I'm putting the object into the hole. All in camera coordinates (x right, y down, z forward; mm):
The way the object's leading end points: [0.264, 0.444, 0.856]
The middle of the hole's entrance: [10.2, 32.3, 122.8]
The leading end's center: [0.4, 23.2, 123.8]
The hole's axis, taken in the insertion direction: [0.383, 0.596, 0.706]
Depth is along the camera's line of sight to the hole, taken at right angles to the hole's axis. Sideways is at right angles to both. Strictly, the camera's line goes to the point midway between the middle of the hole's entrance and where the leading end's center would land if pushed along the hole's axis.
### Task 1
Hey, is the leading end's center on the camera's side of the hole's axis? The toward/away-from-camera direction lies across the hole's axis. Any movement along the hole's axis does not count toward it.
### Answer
No

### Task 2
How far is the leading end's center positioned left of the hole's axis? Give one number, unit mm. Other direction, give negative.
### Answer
1.9

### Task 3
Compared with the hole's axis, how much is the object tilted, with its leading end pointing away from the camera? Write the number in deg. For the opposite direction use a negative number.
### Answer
14.0
